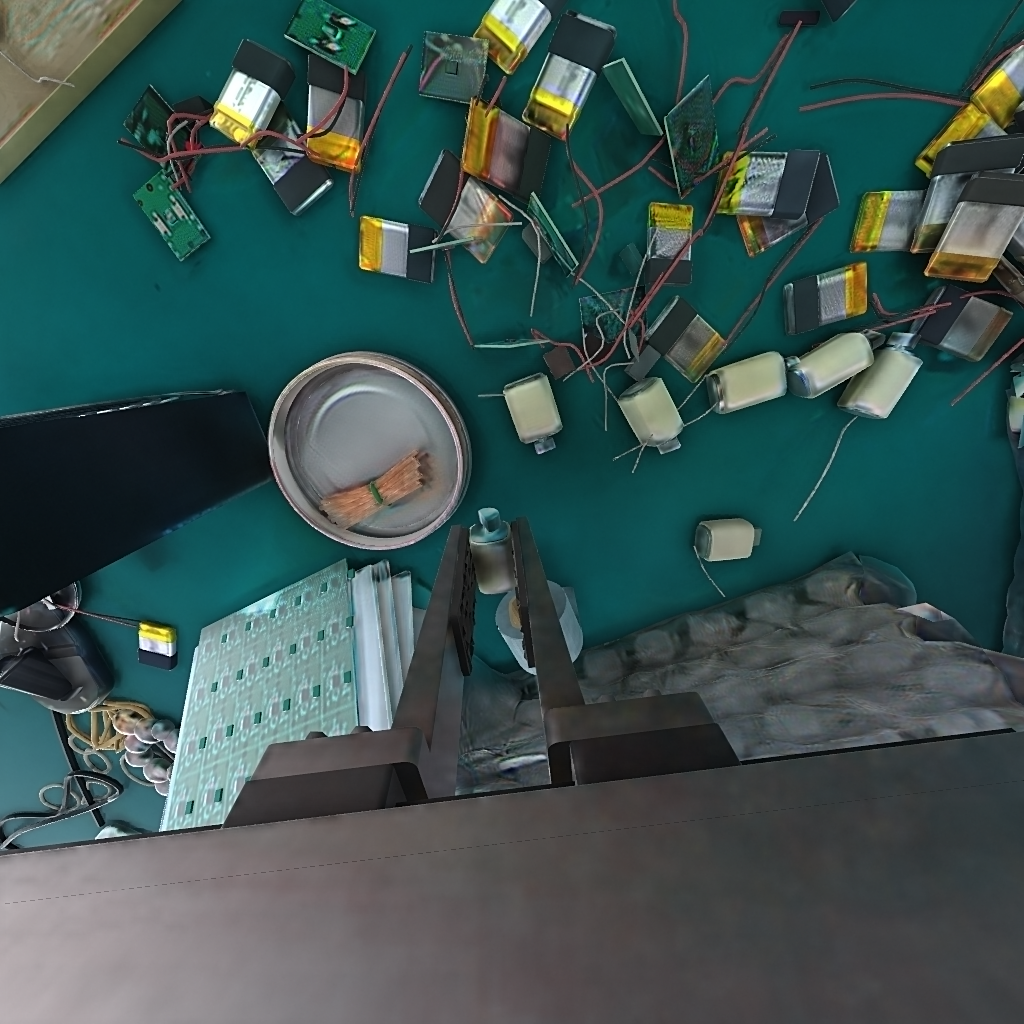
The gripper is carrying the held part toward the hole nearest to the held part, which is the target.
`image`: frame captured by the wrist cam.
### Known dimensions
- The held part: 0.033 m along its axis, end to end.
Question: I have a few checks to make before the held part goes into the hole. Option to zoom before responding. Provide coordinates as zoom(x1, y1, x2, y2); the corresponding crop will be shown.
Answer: zoom(400, 460, 640, 700)
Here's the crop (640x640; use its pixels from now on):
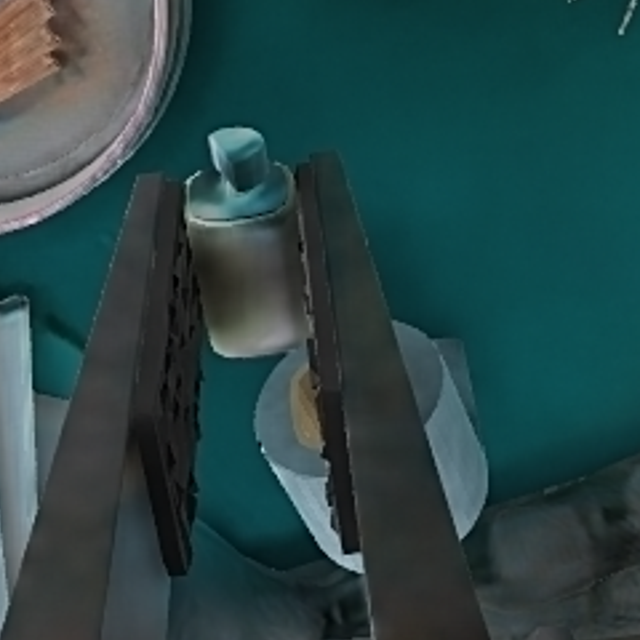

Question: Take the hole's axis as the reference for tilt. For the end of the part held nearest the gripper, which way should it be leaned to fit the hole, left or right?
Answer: left

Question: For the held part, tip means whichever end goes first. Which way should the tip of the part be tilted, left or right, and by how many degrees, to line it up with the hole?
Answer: Right, 15 degrees

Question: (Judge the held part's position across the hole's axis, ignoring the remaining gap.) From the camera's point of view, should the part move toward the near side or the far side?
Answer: Toward the far side.

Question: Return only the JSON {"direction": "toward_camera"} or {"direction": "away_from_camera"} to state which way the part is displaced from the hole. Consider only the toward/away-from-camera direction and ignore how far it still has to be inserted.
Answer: {"direction": "toward_camera"}
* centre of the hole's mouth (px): (347, 392)
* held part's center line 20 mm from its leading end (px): (243, 220)

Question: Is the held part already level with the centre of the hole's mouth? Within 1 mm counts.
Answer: no
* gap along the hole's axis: 21.6 mm
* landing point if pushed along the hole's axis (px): (313, 421)
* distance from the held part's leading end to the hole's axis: 7.2 mm
